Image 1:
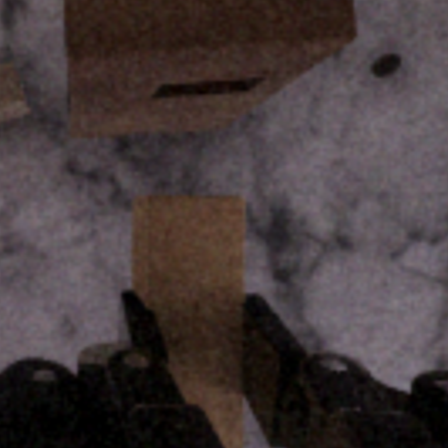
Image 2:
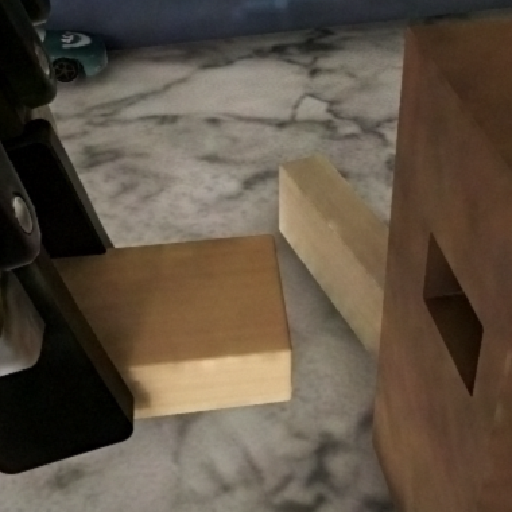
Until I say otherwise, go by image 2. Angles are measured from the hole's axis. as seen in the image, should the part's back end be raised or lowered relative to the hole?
it should be lowered.
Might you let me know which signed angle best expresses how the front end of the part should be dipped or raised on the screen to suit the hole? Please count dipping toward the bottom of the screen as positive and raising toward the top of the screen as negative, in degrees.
-2°
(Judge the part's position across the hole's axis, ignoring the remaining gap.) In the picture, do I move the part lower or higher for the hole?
Move it lower in the picture.
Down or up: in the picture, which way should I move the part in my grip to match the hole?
down
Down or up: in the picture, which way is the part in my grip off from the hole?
up
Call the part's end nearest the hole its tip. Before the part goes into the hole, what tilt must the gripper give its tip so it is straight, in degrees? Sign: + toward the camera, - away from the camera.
-4°
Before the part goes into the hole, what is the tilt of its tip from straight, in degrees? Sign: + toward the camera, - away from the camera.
+4°
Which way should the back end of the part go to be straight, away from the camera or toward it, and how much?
Toward the camera, 4 degrees.
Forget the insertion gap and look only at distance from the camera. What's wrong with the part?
Too far from the camera.
